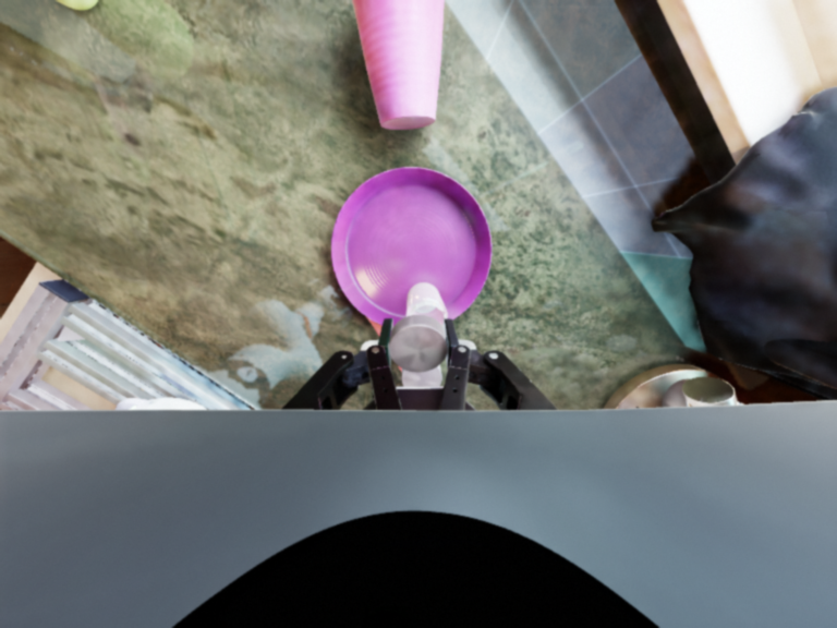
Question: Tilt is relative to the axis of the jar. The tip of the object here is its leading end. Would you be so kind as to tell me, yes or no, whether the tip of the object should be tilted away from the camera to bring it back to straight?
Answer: Yes
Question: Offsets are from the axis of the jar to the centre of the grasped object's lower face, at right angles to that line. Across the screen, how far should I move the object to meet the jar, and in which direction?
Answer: 9.8 mm to the right
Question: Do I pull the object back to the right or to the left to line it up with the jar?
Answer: right
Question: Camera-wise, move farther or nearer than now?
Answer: Farther
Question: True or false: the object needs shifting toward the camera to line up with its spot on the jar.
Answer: False
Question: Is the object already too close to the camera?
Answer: Yes
